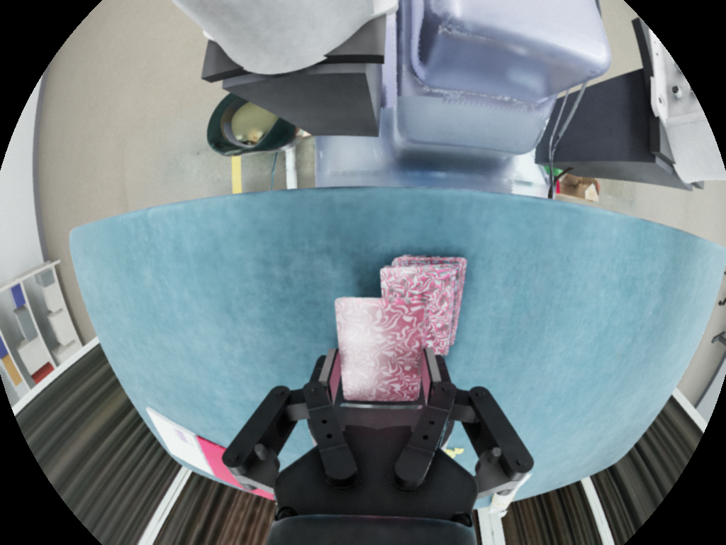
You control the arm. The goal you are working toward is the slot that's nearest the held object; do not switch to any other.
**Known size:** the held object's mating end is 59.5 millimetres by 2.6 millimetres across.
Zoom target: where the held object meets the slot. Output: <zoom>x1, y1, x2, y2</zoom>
<zoom>260, 240, 460, 440</zoom>
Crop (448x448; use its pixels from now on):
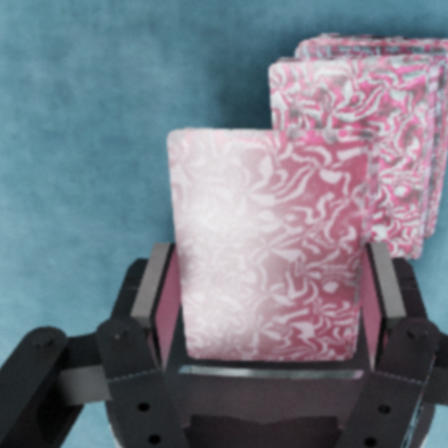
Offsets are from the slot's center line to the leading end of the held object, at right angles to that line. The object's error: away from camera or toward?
Away from the camera.
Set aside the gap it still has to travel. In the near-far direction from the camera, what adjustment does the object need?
Move it nearer the camera.
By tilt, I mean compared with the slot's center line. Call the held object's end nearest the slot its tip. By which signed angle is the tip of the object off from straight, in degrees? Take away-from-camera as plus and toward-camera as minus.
-2°
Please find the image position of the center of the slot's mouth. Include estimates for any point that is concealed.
(271, 373)
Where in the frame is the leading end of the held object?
(271, 360)
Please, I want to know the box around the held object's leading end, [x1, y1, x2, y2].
[192, 355, 349, 363]
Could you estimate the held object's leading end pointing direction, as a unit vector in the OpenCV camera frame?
[0.02, 0.95, 0.31]
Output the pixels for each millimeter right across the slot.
2.8
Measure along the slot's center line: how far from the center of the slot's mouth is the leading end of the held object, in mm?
3.3 mm
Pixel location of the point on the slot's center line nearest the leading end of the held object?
(271, 367)
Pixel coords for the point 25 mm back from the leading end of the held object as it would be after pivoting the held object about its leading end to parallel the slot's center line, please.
(273, 310)
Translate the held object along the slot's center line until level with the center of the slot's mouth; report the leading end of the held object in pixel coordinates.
(271, 366)
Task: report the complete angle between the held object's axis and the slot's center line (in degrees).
2
